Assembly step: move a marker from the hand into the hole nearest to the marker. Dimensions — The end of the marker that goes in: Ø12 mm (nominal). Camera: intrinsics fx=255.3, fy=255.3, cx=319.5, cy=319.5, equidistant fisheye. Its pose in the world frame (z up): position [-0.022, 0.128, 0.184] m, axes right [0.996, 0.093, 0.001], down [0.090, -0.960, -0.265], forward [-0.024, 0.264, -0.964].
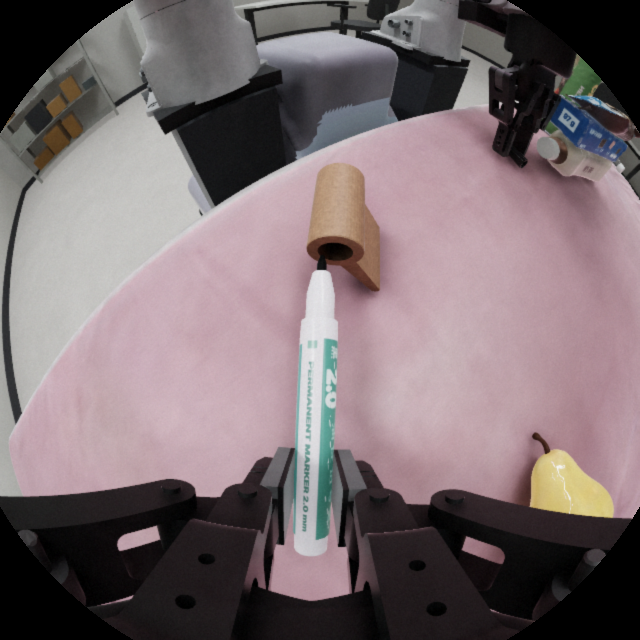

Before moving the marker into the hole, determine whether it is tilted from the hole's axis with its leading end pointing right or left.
Left
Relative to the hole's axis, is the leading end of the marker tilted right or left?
Left
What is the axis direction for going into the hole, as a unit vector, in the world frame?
[0.00, 1.00, 0.00]
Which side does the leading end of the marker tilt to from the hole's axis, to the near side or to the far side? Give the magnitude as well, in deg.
0.0°
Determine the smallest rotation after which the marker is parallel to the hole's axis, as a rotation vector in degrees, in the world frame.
[0, 0, -3]
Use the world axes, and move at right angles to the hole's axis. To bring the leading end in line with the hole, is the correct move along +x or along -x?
+x
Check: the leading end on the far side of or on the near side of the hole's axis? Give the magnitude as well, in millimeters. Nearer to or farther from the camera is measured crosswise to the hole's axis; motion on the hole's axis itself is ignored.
Far side, 2.4 mm
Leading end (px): [322, 256]
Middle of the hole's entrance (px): [335, 252]
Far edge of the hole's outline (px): [334, 260]
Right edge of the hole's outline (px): [352, 254]
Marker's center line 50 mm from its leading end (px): [317, 367]
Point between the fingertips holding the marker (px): [313, 477]
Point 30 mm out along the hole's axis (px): [330, 315]
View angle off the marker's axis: 60.3°
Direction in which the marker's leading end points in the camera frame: [0.04, -0.96, 0.26]
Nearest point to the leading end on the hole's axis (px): [335, 254]
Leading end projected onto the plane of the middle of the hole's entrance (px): [322, 253]
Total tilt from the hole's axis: 3.1°
